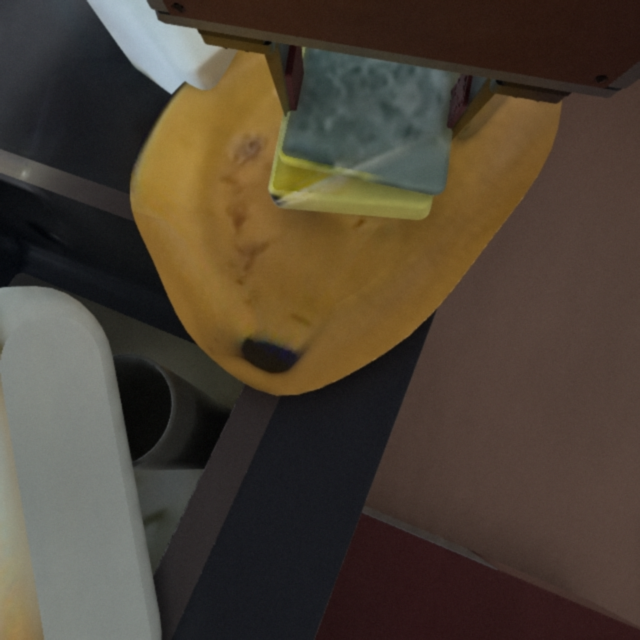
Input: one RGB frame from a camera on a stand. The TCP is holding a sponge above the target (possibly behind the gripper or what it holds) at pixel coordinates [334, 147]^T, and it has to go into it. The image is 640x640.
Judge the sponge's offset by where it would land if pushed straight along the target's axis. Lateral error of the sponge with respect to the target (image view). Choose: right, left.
Right
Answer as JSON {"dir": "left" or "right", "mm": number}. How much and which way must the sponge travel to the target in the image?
{"dir": "left", "mm": 18}
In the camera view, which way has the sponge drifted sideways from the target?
To the right
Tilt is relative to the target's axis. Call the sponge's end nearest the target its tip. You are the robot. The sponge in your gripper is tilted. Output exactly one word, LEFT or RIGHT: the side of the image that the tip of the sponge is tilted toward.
RIGHT
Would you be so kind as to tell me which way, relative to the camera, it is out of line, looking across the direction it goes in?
Away from the camera
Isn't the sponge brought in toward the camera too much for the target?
No
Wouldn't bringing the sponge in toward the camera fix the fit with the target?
Yes
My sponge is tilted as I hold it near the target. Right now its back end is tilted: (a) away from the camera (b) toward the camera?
b
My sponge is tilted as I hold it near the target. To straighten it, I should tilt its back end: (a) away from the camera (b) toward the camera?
a
